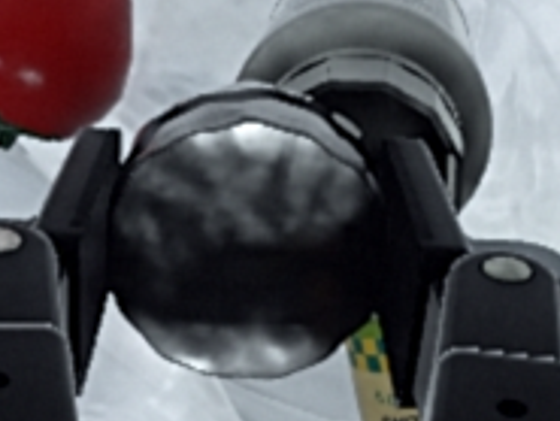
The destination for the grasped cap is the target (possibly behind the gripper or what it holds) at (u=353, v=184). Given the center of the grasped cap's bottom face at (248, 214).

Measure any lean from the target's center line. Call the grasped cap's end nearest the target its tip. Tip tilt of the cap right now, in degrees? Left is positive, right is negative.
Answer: +7°
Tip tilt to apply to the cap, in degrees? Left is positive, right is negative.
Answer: -7°
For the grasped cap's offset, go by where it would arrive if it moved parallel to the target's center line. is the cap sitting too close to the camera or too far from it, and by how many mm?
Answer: too far from the camera, 4 mm
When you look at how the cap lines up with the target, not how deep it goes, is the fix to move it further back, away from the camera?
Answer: No
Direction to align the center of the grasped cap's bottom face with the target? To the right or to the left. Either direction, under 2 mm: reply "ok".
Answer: right
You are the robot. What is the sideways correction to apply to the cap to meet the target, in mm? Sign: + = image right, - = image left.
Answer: +14 mm
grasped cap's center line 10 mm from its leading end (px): (246, 243)
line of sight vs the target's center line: 23°
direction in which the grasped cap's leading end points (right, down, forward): [0.07, -0.16, 0.99]
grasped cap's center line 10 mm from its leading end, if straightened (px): (237, 244)
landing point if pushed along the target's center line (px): (256, 189)
